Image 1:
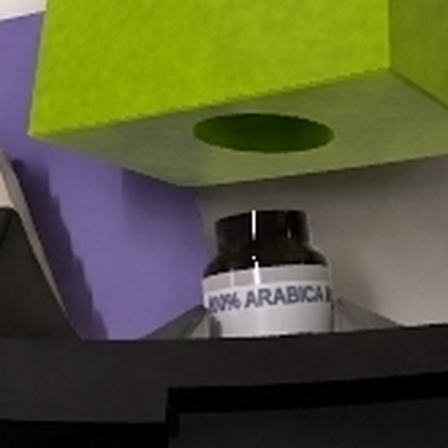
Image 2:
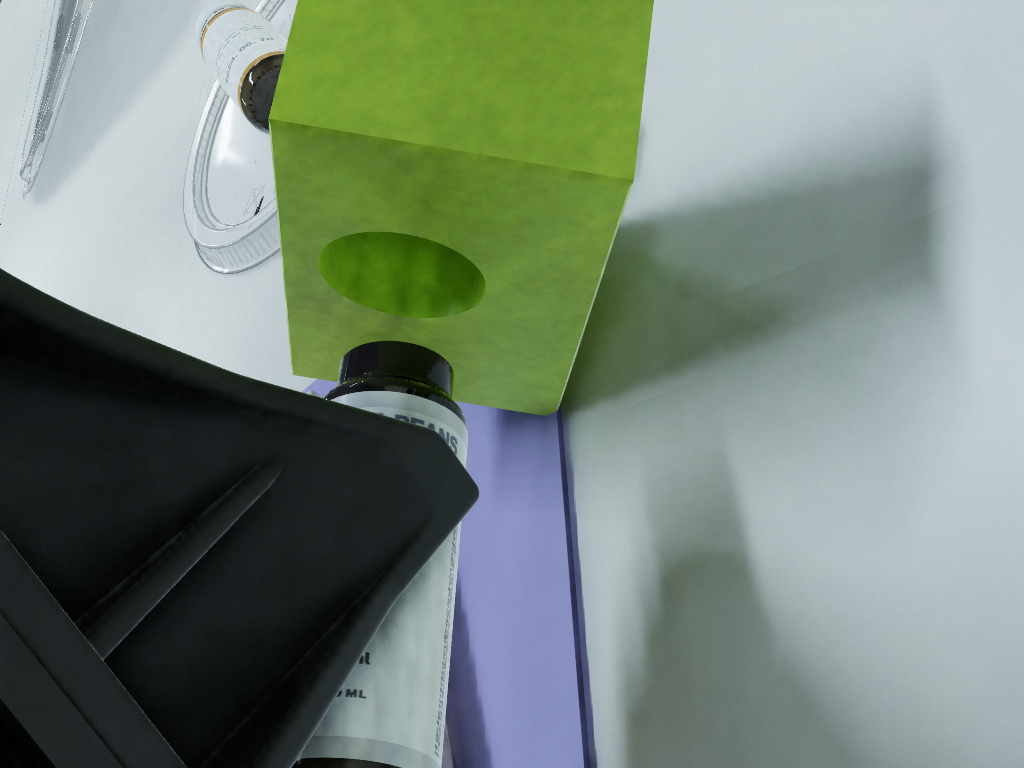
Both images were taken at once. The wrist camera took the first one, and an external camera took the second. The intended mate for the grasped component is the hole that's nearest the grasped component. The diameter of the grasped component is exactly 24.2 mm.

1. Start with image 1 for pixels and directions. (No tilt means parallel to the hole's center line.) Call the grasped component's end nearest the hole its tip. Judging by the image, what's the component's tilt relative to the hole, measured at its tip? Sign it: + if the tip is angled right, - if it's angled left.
-7.7°
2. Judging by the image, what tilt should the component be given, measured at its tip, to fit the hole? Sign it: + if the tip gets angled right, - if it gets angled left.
7.7°
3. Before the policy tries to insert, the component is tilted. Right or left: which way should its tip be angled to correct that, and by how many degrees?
Right, 7.7 degrees
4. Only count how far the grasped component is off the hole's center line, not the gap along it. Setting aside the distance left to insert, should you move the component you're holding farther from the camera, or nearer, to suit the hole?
Nearer
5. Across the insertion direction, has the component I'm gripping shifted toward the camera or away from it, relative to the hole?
It has shifted away from the camera.
